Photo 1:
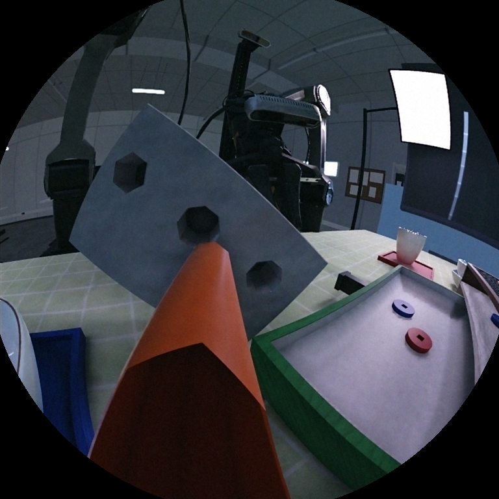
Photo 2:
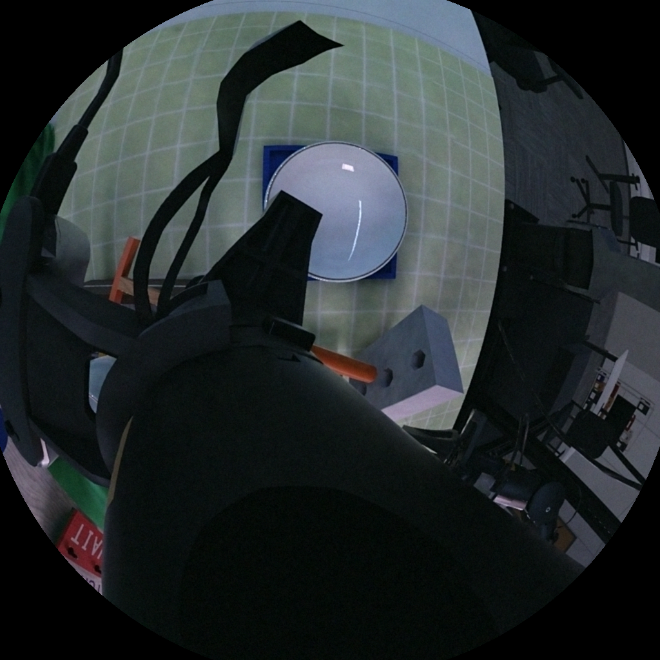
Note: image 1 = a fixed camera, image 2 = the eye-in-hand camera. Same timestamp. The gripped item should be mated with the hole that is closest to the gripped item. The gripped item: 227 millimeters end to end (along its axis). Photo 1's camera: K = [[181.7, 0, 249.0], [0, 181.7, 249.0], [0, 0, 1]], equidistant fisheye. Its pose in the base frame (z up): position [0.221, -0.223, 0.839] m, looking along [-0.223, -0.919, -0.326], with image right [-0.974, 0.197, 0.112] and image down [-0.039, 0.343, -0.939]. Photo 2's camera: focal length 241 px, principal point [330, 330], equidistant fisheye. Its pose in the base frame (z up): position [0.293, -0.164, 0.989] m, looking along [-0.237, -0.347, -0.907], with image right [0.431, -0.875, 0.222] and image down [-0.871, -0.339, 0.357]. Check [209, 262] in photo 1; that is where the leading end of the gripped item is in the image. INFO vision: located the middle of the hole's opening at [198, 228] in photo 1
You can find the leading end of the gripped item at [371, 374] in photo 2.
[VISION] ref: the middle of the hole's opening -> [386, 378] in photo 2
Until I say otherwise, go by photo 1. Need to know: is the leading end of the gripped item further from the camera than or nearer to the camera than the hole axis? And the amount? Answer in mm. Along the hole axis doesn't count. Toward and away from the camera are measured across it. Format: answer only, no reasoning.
further, 10.9 mm
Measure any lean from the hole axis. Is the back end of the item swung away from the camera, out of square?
No
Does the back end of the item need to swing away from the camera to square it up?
Yes
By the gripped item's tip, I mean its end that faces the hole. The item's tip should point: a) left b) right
a
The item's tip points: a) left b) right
b
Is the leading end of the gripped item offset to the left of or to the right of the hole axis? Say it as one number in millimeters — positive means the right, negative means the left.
+6.2
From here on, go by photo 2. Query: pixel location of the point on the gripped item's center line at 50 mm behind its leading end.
[328, 360]
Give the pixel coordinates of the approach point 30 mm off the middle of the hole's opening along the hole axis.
[359, 369]
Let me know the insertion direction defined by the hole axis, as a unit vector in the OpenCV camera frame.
[0.87, 0.34, 0.35]
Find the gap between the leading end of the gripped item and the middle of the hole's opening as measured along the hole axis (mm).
9.4 mm
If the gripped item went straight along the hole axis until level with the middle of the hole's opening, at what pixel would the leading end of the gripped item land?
[378, 376]
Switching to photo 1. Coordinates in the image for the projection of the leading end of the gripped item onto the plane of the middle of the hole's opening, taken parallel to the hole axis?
[209, 253]
